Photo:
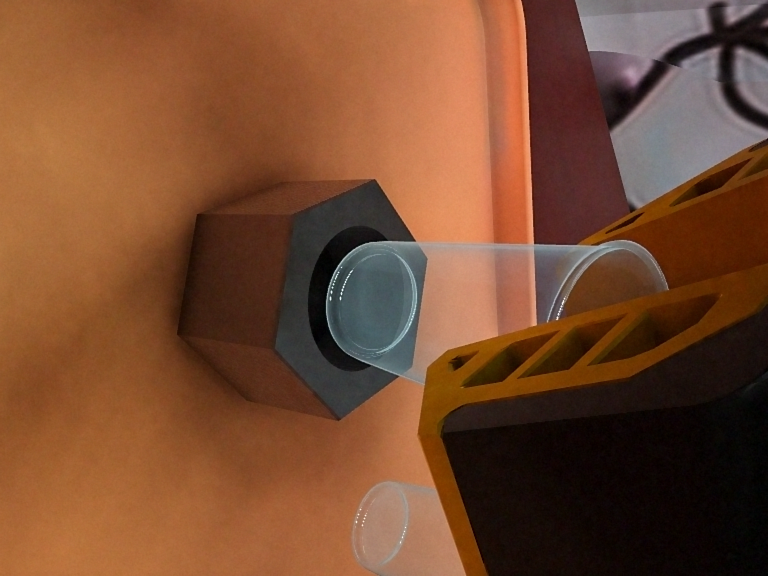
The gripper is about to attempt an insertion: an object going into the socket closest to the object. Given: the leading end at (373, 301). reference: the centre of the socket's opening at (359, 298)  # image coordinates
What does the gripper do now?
Tilt the object's rear end 4° toward the top of the picture and 9° to the far side, pivoting on its leading end. Then push it straight in.
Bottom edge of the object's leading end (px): (365, 360)
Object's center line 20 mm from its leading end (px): (446, 315)
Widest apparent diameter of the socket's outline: 146 px
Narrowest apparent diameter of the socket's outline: 95 px
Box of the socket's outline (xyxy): [308, 225, 403, 371]
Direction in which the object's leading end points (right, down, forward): [-0.65, -0.12, 0.75]
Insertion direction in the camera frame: [-0.77, -0.06, 0.63]
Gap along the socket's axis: 4 mm
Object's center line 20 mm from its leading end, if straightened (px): (458, 309)
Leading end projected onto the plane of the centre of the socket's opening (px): (358, 299)
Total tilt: 10°
